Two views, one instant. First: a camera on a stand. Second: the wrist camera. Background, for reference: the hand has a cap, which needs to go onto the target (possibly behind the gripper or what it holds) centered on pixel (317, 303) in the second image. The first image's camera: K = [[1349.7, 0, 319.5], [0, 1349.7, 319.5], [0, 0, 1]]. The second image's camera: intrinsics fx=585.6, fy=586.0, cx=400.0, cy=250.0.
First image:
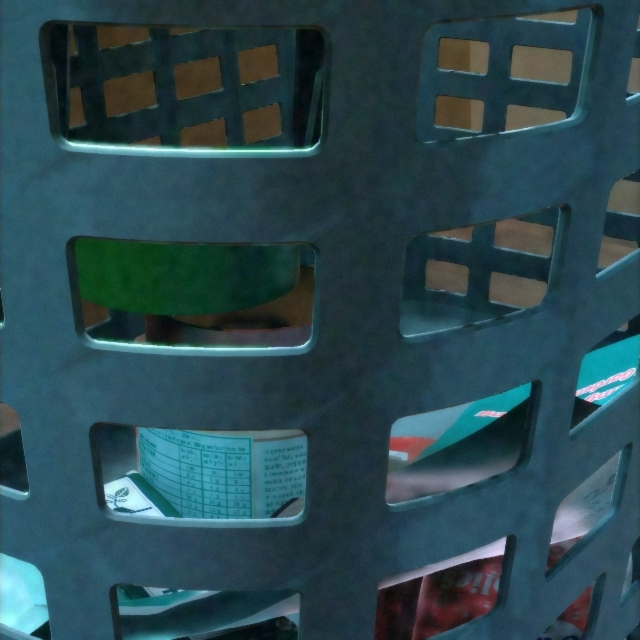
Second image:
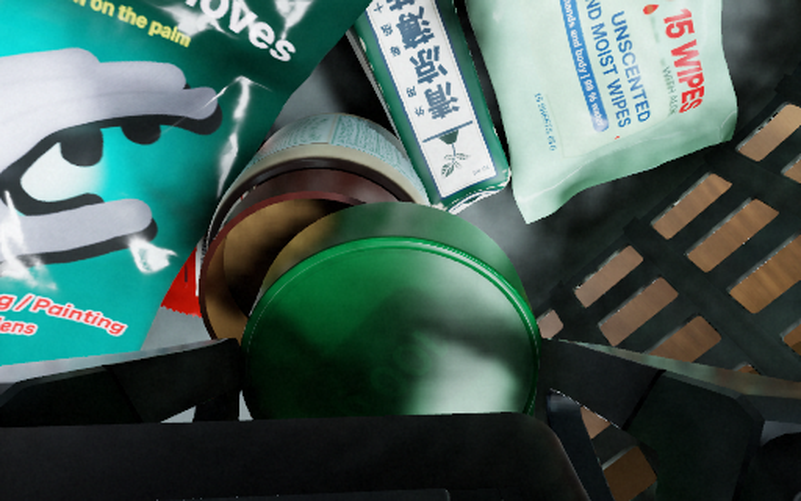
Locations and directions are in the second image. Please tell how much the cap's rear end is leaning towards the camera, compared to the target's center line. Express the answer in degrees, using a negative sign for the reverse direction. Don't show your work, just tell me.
+0.7
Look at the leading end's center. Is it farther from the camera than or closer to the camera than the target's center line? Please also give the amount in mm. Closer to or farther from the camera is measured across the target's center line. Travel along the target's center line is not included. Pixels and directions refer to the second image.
Farther, 3.3 mm
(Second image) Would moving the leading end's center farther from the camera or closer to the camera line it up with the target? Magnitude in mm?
Closer, 3.3 mm
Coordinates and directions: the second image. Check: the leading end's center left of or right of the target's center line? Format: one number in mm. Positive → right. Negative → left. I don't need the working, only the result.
+19.2
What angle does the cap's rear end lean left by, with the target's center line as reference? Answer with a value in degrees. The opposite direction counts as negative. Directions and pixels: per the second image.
+1.7
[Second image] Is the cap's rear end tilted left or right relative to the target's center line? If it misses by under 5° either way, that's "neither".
neither
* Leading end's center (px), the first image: [180, 272]
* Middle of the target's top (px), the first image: [249, 293]
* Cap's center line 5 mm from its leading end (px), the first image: [180, 255]
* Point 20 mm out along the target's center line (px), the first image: [248, 225]
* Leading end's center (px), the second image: [392, 330]
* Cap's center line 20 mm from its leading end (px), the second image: [392, 378]
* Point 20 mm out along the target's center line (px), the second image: [308, 347]
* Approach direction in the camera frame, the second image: [-0.04, -0.41, 0.91]
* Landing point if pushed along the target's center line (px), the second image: [391, 318]
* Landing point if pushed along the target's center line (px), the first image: [181, 290]
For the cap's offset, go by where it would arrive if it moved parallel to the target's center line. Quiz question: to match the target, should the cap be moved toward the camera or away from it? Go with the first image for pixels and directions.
Toward it
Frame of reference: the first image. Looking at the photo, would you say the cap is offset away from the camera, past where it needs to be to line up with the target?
Yes
